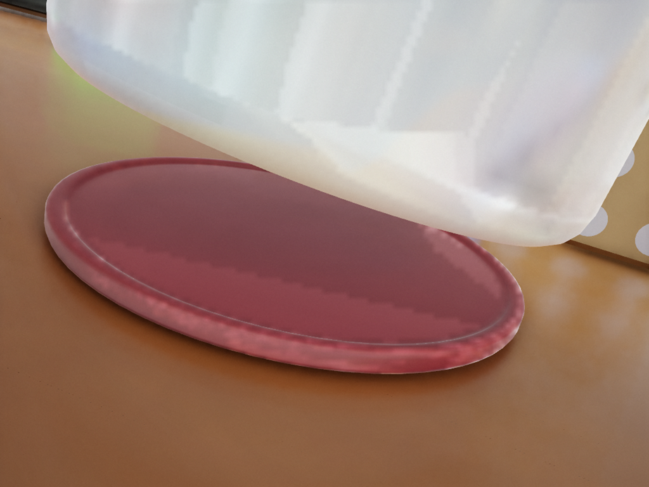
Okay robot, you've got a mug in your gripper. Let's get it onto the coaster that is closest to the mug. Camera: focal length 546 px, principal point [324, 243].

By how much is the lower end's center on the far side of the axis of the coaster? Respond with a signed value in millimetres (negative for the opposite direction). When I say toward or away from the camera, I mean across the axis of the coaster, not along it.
-6.8
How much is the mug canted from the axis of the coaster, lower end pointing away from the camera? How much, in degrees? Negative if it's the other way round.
-2
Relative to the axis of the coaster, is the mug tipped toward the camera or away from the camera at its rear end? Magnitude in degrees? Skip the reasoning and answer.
away, 2 degrees
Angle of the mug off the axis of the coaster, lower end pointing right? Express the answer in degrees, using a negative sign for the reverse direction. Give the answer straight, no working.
-7
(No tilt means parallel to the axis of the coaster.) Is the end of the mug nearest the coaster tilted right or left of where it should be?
left
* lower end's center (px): [321, 140]
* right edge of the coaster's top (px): [516, 276]
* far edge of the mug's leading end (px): [325, 117]
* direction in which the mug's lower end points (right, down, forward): [-0.35, 0.89, 0.30]
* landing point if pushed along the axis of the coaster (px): [298, 236]
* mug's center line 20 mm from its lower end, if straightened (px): [350, 20]
